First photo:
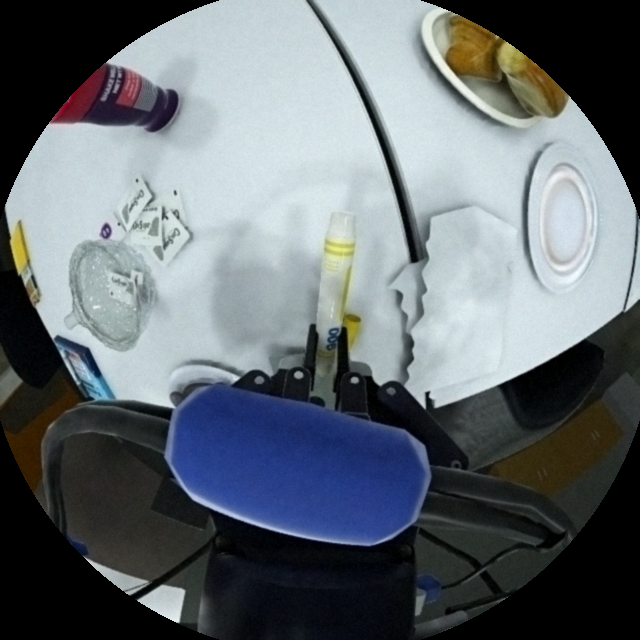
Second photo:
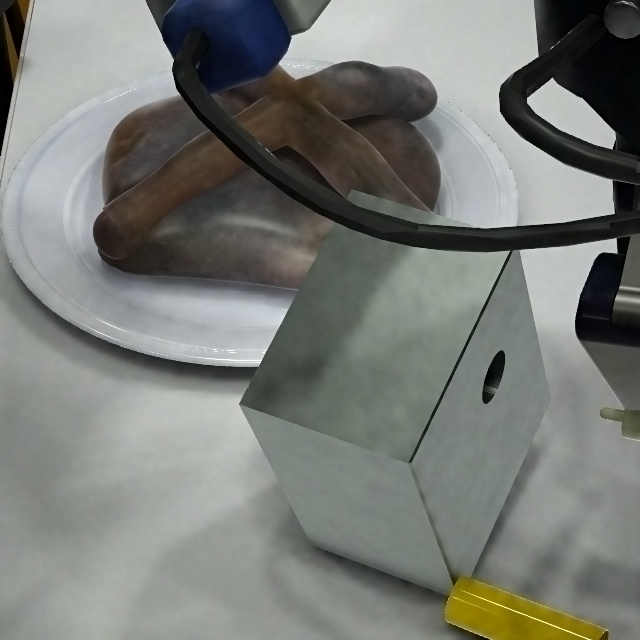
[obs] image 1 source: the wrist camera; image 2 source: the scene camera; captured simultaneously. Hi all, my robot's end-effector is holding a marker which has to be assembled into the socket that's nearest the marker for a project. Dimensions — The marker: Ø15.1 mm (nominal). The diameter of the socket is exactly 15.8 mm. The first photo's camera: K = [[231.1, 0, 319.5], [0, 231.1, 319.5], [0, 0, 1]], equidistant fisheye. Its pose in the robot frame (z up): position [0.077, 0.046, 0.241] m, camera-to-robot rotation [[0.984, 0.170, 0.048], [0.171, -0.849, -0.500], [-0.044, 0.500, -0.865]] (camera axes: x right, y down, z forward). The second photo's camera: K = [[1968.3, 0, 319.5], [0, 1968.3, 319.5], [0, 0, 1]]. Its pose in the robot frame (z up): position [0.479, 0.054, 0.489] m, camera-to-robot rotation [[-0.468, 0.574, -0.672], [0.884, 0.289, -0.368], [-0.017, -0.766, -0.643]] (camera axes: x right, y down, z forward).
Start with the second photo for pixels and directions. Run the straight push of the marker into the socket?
Not yet. Swing the marker's tail end 7 deg toward the bottom of the picture, pivoting on its leading end. Move the marker 1 mm toward the viewer. Then guide it straight in.

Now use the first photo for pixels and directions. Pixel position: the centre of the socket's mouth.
[315, 403]

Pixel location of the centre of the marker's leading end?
[322, 375]

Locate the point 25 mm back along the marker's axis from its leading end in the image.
[325, 351]

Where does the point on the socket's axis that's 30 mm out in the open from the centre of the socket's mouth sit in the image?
[322, 378]

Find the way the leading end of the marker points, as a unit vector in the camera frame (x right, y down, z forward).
[-0.08, 0.81, 0.59]

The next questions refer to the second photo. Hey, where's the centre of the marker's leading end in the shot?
[599, 412]

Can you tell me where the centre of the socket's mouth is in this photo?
[493, 377]

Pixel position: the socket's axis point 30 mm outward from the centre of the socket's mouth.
[593, 409]

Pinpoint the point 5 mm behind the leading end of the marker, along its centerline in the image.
[617, 415]

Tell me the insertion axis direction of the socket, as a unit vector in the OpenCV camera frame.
[-0.88, -0.29, 0.37]

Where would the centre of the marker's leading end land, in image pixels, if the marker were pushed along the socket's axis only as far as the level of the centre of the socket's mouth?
[494, 377]

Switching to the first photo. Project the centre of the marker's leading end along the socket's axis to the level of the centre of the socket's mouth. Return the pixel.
[315, 402]

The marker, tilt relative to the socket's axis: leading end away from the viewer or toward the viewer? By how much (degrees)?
6 deg away

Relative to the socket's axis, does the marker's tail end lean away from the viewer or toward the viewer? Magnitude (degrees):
6 deg toward
